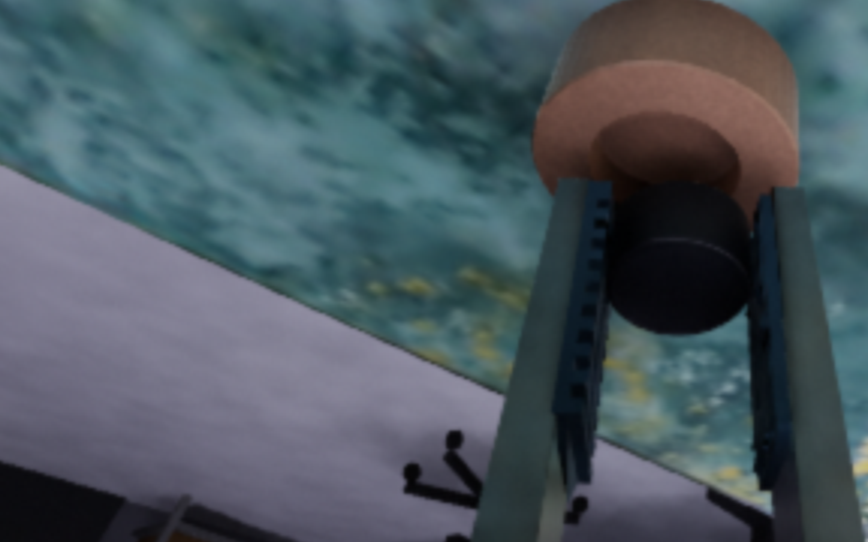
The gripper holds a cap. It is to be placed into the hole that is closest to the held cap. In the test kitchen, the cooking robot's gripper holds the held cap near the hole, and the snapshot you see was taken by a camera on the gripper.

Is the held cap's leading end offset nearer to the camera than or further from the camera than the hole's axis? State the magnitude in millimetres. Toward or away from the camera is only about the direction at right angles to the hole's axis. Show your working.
Leading end at [680, 233], hole at [664, 168]
Gap along the axis ≈ 10.2 mm
Pushed straight in, it lands at [685, 192]
Its miss has a component of 20.2 px further from the camera
Scale that way ≈ 3.48 px/mm
Offset = 20.2 / 3.48 = 5.8 mm
Answer: further, 5.8 mm
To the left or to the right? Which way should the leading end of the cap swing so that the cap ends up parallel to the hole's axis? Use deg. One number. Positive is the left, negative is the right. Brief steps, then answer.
Leading end at [680, 233]
10 mm back along its center line: [679, 273]
If it were straight, that would be at [674, 278]
The difference has a component of 4.2 px to the right
At about 5.74 px/mm, that's 4.2 / 5.74 = 0.7 mm
Its tail end leans asin(0.7 / 10) = 4° that way, so its leading end points to the left
Answer: -4
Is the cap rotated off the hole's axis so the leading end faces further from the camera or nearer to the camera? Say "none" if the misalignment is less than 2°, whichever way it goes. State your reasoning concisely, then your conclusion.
Leading end at [680, 233]
10 mm back along its center line: [679, 273]
If it were straight, that would be at [674, 278]
The difference has a component of 4.7 px nearer to the camera
At about 3.34 px/mm, that's 4.7 / 3.34 = 1.4 mm
Its tail end leans asin(1.4 / 10) = 8° that way, so its leading end points further from the camera
Answer: further
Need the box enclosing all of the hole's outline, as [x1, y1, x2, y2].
[588, 111, 741, 217]
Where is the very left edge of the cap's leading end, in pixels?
[609, 226]
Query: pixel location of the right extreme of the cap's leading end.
[749, 239]
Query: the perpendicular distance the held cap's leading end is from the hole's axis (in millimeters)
7.5 mm
